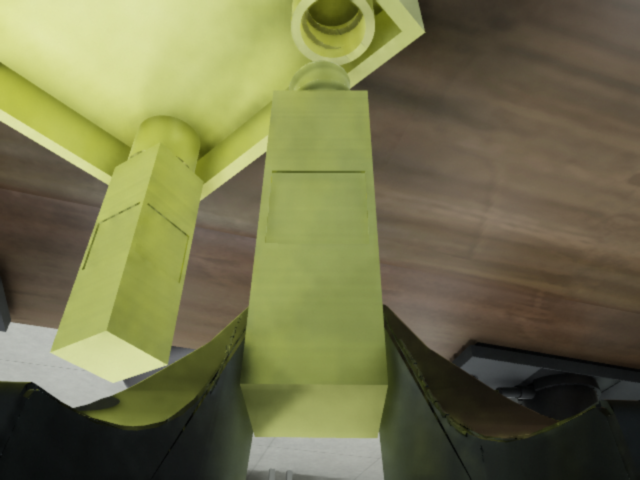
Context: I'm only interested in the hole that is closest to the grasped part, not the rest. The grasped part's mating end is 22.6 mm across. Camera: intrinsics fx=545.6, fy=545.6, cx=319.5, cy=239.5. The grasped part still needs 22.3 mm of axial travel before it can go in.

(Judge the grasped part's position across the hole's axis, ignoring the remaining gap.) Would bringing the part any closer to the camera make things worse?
No

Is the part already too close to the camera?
No

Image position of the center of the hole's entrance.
x=332, y=28

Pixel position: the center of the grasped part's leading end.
x=322, y=83

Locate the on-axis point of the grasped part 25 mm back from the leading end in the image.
x=321, y=127

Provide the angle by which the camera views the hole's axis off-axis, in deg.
29
